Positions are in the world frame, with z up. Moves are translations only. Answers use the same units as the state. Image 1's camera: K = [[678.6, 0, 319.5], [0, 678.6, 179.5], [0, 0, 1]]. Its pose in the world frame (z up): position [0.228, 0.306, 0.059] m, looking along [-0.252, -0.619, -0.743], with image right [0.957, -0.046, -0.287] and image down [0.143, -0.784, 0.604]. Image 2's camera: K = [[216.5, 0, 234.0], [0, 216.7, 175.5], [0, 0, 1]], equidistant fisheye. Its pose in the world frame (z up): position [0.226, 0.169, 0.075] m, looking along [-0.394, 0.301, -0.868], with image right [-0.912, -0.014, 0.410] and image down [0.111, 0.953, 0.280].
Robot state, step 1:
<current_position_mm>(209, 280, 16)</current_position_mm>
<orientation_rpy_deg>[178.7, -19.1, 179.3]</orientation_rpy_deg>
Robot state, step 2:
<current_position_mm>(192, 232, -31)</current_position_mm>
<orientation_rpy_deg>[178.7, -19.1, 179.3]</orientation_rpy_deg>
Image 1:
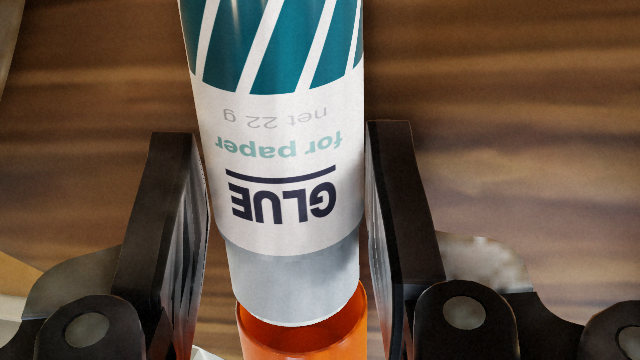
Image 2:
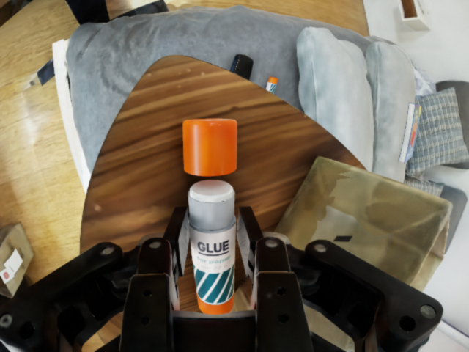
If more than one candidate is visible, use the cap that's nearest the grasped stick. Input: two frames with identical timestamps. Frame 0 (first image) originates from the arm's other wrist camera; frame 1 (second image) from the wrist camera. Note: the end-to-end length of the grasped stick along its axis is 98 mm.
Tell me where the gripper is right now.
(192, 232, -31)
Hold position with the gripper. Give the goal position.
(192, 232, -31)
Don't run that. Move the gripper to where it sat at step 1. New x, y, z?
(209, 280, 16)
